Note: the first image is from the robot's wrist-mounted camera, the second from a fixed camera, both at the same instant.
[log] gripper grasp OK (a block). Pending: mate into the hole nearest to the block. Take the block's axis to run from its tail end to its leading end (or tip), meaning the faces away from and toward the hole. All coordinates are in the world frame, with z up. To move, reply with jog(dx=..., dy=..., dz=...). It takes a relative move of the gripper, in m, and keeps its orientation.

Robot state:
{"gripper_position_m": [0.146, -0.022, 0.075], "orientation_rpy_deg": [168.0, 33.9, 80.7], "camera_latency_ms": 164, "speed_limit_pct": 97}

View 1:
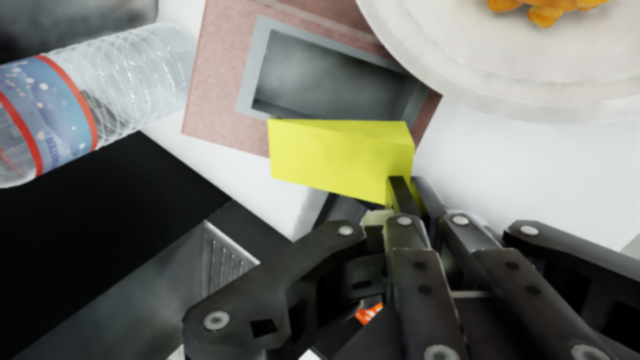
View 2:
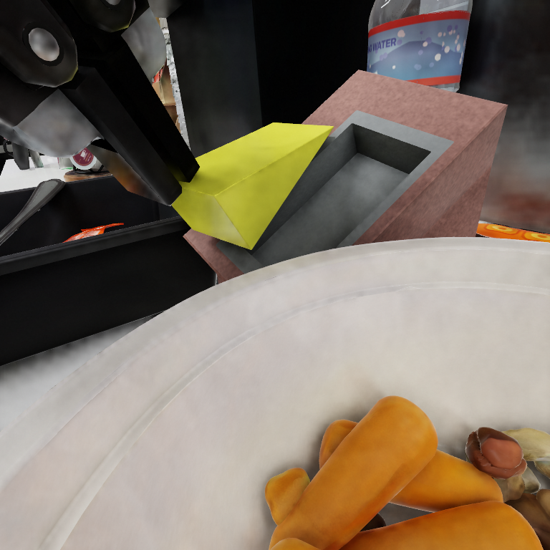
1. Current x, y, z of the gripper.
[0.146, -0.022, 0.075]
